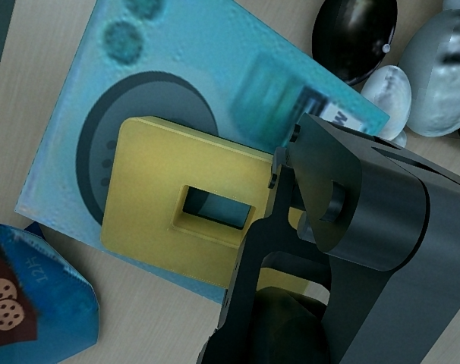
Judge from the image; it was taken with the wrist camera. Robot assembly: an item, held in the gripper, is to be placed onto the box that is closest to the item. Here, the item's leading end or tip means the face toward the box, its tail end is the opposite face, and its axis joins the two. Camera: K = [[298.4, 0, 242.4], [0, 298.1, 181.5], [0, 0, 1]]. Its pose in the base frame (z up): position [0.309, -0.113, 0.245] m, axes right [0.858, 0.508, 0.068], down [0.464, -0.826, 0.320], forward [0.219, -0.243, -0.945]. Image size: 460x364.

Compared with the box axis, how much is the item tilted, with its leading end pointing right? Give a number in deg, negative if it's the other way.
6

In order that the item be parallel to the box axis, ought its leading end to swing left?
Yes

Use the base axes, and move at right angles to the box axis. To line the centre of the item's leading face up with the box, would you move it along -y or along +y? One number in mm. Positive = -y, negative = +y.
-11.0

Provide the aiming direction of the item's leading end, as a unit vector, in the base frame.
[0.11, 0.01, -0.99]

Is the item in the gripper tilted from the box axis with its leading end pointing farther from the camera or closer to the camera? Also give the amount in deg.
Farther, 2 deg

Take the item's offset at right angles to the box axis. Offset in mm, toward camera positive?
-17.9 mm

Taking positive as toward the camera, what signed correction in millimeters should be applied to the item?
+17.9 mm

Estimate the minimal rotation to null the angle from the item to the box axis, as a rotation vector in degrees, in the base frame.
[0, 7, 0]

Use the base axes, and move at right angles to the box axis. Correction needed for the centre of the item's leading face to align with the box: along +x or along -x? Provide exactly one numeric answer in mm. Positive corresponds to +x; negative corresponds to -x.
-19.6

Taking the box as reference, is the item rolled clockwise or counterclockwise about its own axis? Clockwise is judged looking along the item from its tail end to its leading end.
Counterclockwise

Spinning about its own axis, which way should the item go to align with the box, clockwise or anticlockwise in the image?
It should go clockwise.

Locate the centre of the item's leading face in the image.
(222, 202)

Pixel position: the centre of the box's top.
(200, 163)

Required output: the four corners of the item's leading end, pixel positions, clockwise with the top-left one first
(145, 110), (335, 174), (288, 282), (117, 229)

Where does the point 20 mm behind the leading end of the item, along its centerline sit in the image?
(217, 217)

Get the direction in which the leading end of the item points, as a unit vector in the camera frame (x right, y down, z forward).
[0.03, -0.27, 0.96]

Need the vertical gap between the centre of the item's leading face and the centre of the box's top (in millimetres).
9.3 mm

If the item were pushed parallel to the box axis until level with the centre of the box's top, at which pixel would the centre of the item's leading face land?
(222, 196)
